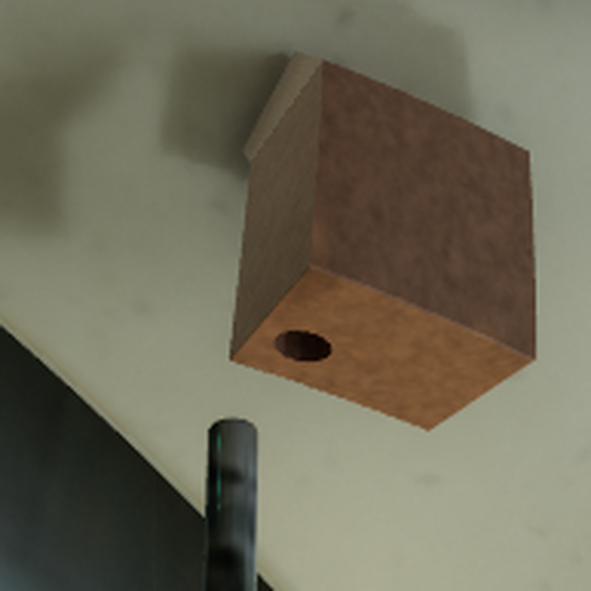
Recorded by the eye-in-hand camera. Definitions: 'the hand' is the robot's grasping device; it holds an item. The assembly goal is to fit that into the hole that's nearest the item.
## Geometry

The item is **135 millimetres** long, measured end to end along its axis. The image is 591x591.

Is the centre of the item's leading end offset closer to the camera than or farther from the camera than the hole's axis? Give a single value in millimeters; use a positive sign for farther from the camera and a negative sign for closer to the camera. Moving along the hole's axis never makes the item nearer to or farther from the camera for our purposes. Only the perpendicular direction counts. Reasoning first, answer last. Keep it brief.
Leading end at [233, 425], hole at [302, 346]
Gap along the axis ≈ 29.0 mm
Pushed straight in, it lands at [248, 292]
Its miss has a component of 46.7 px closer to the camera
Scale that way ≈ 2.92 px/mm
Offset = 46.7 / 2.92 = 16.0 mm
Answer: -16.0
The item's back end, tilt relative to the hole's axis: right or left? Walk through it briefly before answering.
Leading end at [233, 425]
20 mm back along its center line: [231, 531]
If it were straight, that would be at [220, 530]
The difference has a component of 11.5 px right
At about 6.28 px/mm, that's 11.5 / 6.28 = 1.8 mm
Its back end leans asin(1.8 / 20) = 5° that way, so its leading end points left
Answer: right
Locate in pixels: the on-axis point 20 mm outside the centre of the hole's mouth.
[294, 433]
